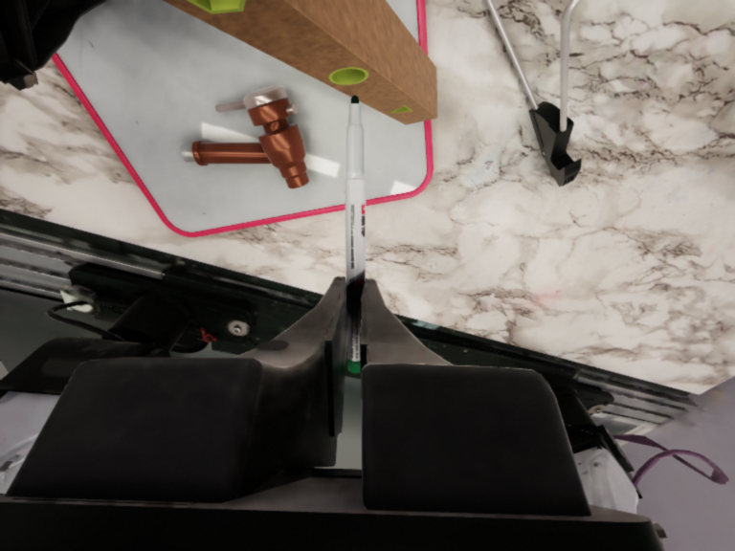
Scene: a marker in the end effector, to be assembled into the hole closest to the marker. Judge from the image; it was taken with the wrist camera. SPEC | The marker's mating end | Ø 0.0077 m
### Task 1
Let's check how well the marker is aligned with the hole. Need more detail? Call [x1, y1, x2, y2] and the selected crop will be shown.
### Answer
[280, 20, 420, 160]
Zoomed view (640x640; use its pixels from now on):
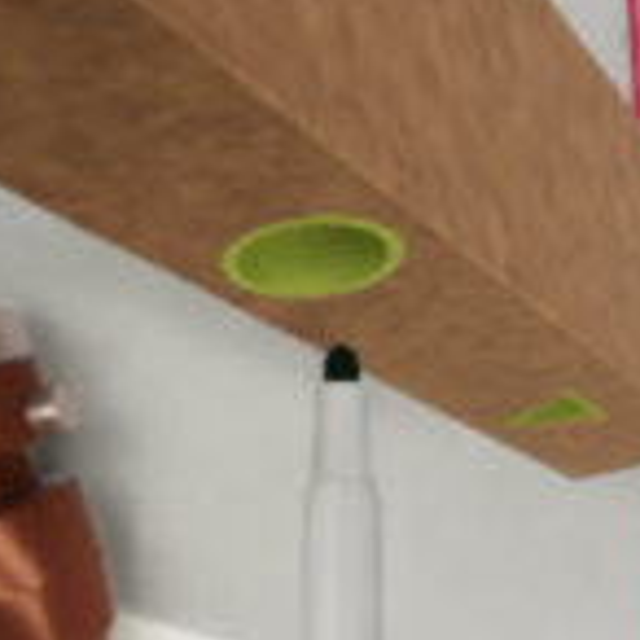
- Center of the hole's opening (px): x=313, y=259
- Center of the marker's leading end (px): x=341, y=345
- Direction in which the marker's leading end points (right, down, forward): [0.01, -0.97, -0.24]
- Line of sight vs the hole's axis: 69°
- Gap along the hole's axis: 4.6 mm
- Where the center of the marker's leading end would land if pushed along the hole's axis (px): x=336, y=291
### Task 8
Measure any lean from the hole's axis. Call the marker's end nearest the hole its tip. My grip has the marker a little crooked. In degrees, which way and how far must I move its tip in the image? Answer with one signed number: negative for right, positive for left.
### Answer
5°
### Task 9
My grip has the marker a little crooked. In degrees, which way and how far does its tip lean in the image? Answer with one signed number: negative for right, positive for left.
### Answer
-5°
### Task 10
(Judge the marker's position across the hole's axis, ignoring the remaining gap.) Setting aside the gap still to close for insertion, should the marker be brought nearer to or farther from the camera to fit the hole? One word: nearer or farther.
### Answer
nearer
